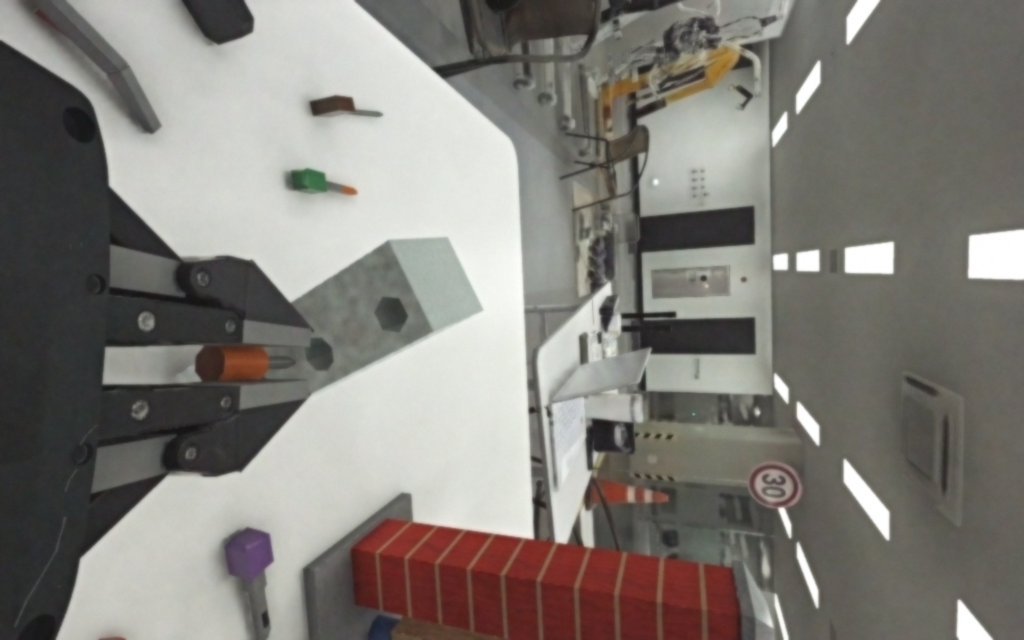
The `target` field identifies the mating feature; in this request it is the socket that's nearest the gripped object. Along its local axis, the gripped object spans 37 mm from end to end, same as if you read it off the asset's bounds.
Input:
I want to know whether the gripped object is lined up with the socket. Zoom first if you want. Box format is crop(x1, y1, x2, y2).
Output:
crop(130, 260, 350, 480)
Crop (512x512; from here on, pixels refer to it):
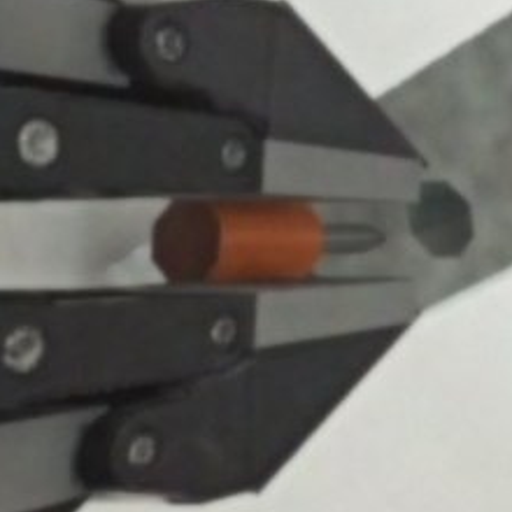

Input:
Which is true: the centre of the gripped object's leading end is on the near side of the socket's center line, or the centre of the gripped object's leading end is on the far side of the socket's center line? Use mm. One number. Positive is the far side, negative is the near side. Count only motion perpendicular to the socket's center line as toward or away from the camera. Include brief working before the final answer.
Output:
Leading end at (382, 237), socket at (440, 219)
Gap along the axis ≈ 3.8 mm
Pushed straight in, it lands at (399, 232)
Its miss has a component of 42.3 px to the far side
Scale that way ≈ 4.52 px/mm
Offset = 42.3 / 4.52 = 9.4 mm
=> 9.4

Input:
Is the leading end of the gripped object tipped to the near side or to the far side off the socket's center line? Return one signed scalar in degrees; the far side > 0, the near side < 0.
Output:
8
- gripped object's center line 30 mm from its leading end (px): (229, 240)
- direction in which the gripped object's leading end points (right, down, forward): [0.27, 0.07, 0.96]
